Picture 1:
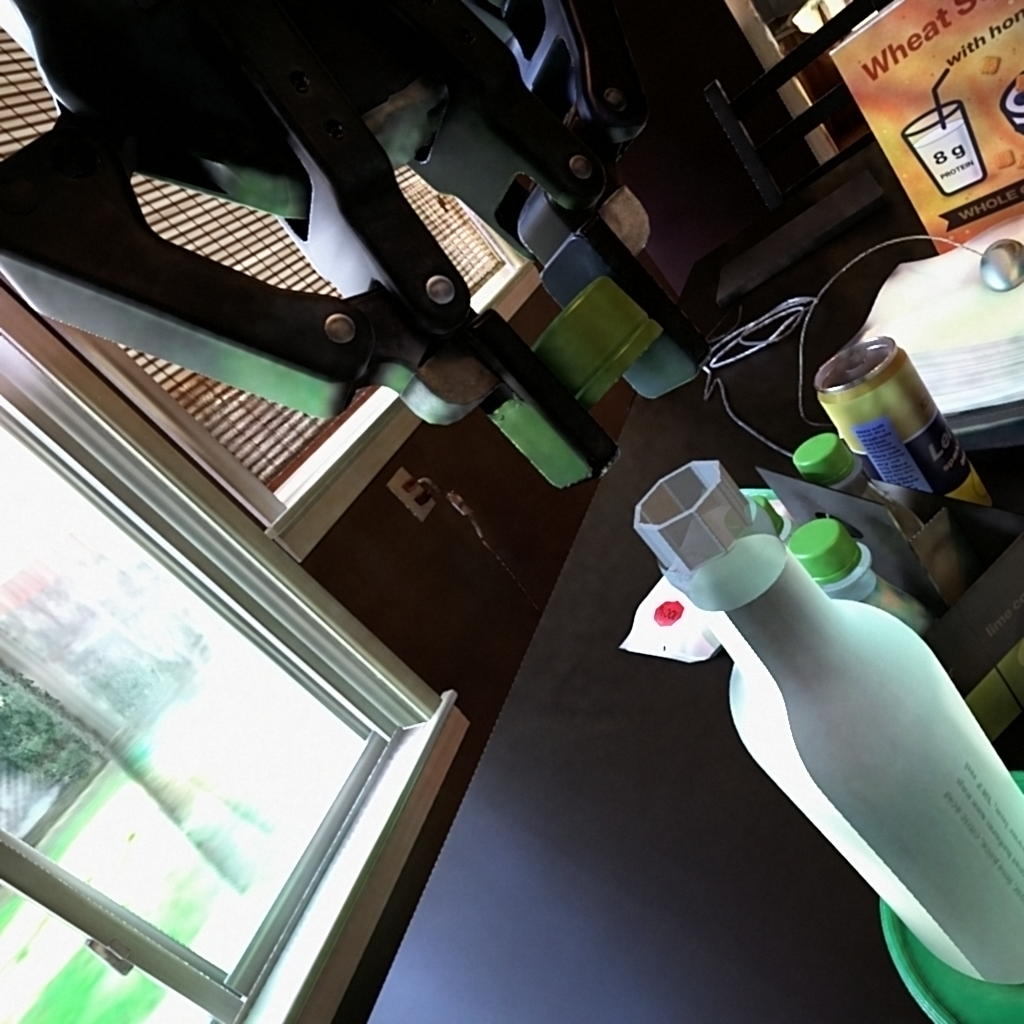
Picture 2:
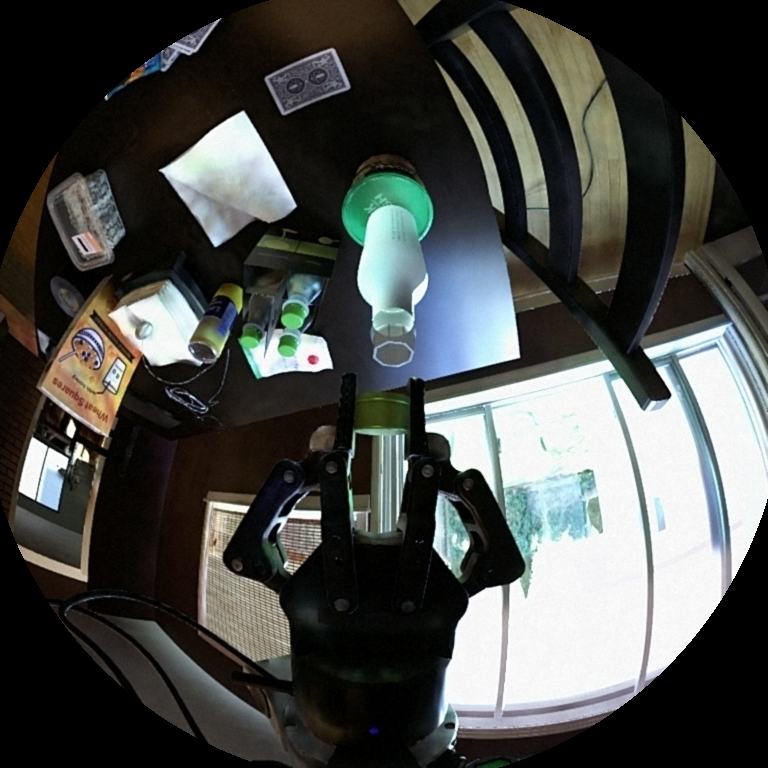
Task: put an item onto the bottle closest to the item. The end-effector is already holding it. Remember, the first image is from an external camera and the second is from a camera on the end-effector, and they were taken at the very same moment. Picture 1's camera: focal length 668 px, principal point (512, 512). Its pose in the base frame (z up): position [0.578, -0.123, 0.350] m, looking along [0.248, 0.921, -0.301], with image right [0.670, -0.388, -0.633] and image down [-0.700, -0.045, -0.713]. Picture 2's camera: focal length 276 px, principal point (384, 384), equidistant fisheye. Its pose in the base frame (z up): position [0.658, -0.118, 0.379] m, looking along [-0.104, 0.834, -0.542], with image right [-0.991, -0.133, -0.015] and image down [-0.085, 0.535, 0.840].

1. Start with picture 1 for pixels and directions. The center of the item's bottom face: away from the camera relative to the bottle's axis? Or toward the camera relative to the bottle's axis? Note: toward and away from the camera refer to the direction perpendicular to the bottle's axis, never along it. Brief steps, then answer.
Picture 1: leading end at (614, 381), bottle at (675, 494)
Picture 2: leading end at (382, 399), bottle at (393, 354)
Let g be the gap along the axis, d the offset away from picture 1's camera, and s the offset to the right in picture 1
s ≈ 4.1 mm
In picture 1 it looks 25.6 mm out along the axis: 0.91 g + 0.42 d - 0.01 s = 25.6
In picture 2 it looks -5.3 mm across the axis (right is positive): -0.61 d - 0.79 s = -5.3
Solving: g = 26.6 mm, d = 3.4 mm
Final answer: away

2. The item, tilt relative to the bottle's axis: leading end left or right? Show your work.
Leading end at (614, 381)
10 mm back along its center line: (579, 347)
If it were straight, that would be at (585, 342)
The difference has a component of 7.6 px left
At about 5.12 px/mm, that's 7.6 / 5.12 = 1.5 mm
Its tail end leans asin(1.5 / 10) = 9° that way, so its leading end points right
Final answer: right

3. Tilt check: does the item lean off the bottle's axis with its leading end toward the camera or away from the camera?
toward

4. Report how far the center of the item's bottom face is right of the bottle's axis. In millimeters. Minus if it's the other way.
4.1
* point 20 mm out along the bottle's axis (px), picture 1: (620, 423)
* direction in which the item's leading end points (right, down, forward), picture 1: [0.73, 0.68, 0.04]
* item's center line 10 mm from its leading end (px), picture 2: (381, 419)
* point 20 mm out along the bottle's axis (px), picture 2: (393, 386)
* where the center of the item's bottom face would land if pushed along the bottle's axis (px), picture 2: (383, 355)
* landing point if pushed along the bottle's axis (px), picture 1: (687, 477)
